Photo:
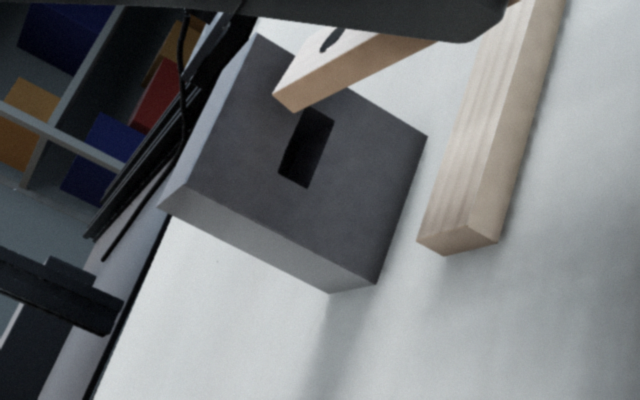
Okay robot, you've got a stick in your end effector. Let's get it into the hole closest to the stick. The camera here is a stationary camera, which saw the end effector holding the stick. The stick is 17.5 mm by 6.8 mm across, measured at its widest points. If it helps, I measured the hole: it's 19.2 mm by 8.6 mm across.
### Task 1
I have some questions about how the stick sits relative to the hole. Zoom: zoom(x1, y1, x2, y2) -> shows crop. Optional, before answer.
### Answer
zoom(180, 0, 450, 270)
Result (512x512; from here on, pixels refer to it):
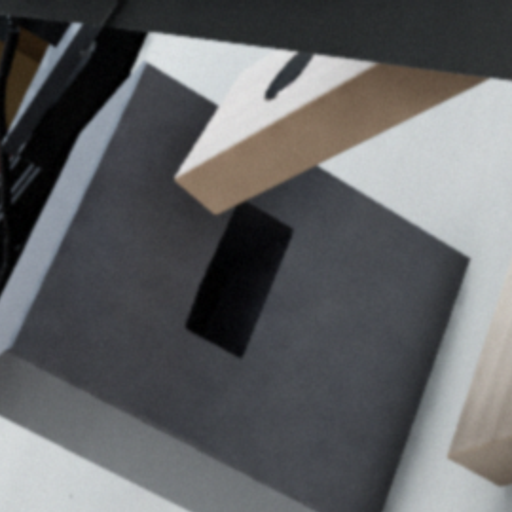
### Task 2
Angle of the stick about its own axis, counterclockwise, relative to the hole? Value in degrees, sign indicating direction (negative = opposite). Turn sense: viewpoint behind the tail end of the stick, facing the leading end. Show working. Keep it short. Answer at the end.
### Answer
Across its leading end, its midline runs from (207, 124) to (248, 161)
Matched to the hole, that would run from (205, 127) to (250, 158)
So it's rolled about 8° clockwise
So: -8
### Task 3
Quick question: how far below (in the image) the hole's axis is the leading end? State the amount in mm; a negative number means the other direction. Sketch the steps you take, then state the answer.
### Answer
Leading end at (228, 143), hole at (239, 276)
Gap along the axis ≈ 13.5 mm
Pushed straight in, it lands at (184, 181)
Its miss has a component of 87.5 px up in the image
Scale that way ≈ 7.66 px/mm
Offset = 87.5 / 7.66 = 11.4 mm
So: -11.4
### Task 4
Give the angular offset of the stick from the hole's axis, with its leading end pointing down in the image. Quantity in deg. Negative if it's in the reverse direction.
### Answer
-2
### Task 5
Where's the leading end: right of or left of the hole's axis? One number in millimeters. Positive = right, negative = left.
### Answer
-7.6
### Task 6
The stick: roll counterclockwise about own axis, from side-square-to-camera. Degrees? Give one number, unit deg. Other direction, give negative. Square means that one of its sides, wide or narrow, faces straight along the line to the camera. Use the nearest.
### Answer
23
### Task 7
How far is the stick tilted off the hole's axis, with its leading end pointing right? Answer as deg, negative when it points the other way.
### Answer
-7
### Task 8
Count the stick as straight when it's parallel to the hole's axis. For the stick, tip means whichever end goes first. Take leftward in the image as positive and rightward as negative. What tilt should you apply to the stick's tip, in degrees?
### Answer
-7°
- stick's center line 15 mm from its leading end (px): (299, 101)
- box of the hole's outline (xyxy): [182, 196, 294, 359]
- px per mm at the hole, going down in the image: 7.7
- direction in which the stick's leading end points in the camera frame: [-0.53, 0.15, 0.83]
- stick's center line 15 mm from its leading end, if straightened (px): (284, 93)
